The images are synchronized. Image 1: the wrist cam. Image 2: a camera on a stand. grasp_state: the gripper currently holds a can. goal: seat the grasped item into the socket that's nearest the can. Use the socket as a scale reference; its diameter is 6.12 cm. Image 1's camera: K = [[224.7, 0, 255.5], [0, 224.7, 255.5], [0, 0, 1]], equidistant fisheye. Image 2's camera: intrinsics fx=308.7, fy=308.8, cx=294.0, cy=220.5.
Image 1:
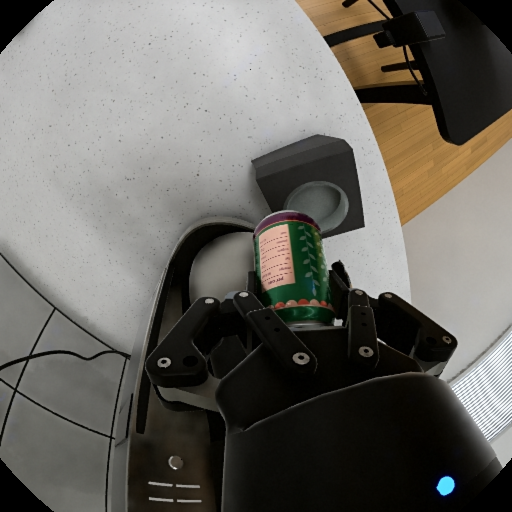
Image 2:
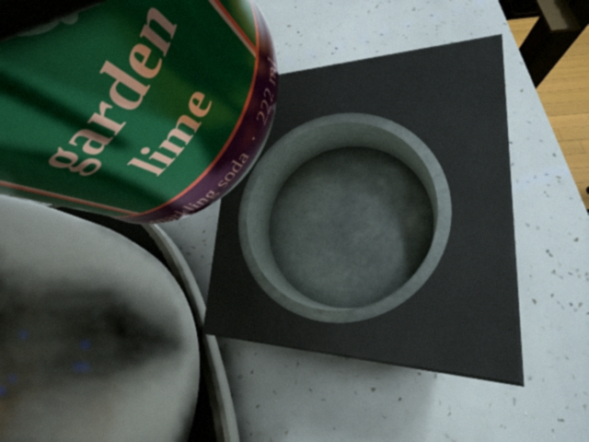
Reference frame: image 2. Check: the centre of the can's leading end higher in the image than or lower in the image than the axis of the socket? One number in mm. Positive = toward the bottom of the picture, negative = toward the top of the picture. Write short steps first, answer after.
Leading end at (186, 115), socket at (332, 210)
Gap along the axis ≈ 36.6 mm
Pushed straight in, it lands at (253, 169)
Its miss has a component of 51.0 px toward the top of the picture
Scale that way ≈ 2.78 px/mm
Offset = 51.0 / 2.78 = 18.3 mm
=> -18.3

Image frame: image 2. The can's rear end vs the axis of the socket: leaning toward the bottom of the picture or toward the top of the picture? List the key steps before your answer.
Leading end at (186, 115)
30 mm back along its center line: (62, 33)
If it were straight, that would be at (66, 20)
The difference has a component of 12.3 px toward the bottom of the picture
At about 5.04 px/mm, that's 12.3 / 5.04 = 2.4 mm
Its rear end leans asin(2.4 / 30) = 5° that way, so its leading end points toward the top of the picture
=> down
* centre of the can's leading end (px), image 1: (286, 232)
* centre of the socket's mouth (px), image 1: (316, 210)
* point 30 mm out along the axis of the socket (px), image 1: (322, 230)
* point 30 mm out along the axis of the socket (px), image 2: (300, 177)
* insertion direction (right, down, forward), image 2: [0.35, 0.22, 0.91]
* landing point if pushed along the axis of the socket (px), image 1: (283, 207)
